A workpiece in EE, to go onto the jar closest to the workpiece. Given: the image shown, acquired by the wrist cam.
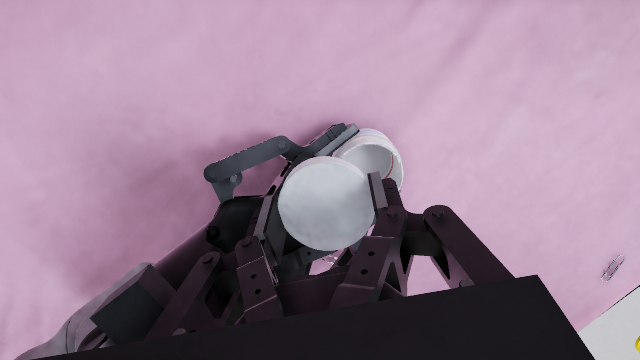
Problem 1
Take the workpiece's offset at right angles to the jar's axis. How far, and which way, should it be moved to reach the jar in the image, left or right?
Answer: 27.1 mm right
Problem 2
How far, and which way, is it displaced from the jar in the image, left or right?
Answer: 27.1 mm left
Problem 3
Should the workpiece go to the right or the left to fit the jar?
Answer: It should go to the right.
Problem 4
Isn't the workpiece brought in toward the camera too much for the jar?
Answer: No
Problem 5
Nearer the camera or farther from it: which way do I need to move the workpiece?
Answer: Nearer the camera.
